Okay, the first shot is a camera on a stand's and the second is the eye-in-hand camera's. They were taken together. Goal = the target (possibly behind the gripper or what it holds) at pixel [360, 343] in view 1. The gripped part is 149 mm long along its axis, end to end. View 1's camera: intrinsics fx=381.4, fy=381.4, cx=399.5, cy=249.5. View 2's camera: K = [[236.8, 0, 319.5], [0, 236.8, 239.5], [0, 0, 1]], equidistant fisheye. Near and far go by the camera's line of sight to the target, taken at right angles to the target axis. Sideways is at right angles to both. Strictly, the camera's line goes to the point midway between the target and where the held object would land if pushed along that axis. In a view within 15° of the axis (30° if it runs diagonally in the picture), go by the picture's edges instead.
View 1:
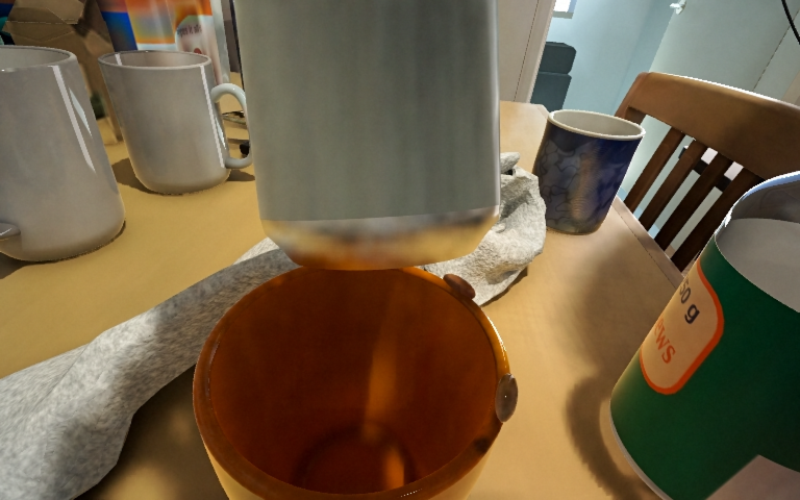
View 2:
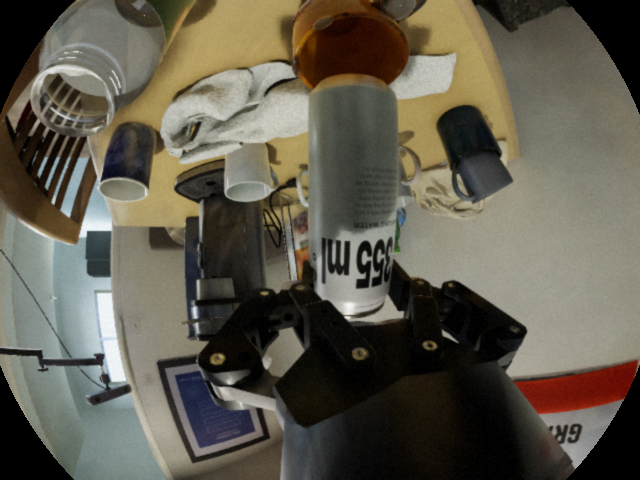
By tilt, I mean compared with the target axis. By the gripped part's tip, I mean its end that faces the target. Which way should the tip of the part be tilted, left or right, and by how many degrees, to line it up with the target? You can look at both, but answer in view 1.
Left, 7 degrees
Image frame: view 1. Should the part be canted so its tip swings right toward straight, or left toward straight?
Left
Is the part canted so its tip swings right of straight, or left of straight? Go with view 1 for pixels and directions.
Right
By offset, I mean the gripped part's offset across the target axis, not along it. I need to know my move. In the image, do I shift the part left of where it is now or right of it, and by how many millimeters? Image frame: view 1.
Left of it, 5 mm
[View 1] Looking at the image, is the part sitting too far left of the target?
No
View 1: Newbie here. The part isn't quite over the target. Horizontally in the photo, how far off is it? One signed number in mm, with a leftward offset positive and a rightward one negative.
-5 mm
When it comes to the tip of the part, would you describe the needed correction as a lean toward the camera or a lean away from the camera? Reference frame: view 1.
Away
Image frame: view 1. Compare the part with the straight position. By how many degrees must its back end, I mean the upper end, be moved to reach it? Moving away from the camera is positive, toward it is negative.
-26°
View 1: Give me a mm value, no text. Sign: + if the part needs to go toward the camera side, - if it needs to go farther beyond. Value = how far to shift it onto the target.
5
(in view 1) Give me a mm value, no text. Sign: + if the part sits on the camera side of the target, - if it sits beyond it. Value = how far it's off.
-5
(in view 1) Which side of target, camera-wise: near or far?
Far.
